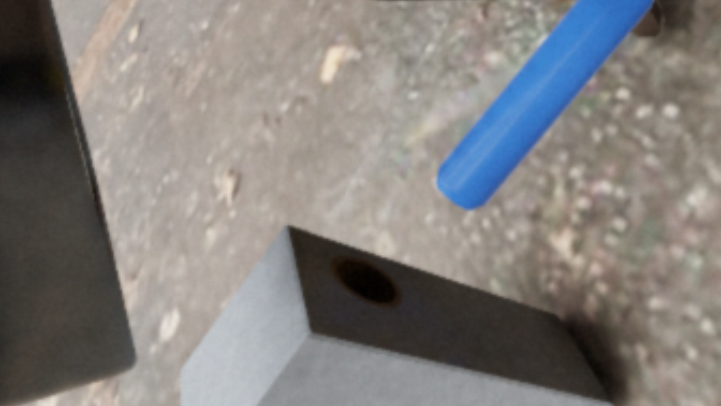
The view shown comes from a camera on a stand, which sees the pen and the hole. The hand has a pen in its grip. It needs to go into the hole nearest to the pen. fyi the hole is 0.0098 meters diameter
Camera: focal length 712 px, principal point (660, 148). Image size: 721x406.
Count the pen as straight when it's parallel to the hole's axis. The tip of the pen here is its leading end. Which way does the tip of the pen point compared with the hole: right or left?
Left
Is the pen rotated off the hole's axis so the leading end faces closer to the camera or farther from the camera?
Closer
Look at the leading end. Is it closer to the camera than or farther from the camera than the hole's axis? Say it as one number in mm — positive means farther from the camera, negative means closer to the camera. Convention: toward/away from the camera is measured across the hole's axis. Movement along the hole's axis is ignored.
3
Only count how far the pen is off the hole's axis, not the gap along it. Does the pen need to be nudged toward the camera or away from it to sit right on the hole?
Toward it
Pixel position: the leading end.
(454, 195)
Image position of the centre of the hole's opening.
(367, 281)
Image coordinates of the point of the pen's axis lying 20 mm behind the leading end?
(537, 96)
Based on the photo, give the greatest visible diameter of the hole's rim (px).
66
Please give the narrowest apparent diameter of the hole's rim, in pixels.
31
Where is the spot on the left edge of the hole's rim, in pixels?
(338, 263)
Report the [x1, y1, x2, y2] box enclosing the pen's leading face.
[431, 177, 477, 213]
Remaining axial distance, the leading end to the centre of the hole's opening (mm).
18 mm
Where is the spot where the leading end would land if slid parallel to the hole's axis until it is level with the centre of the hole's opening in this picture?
(388, 285)
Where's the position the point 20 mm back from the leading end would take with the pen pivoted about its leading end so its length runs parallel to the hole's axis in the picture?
(531, 92)
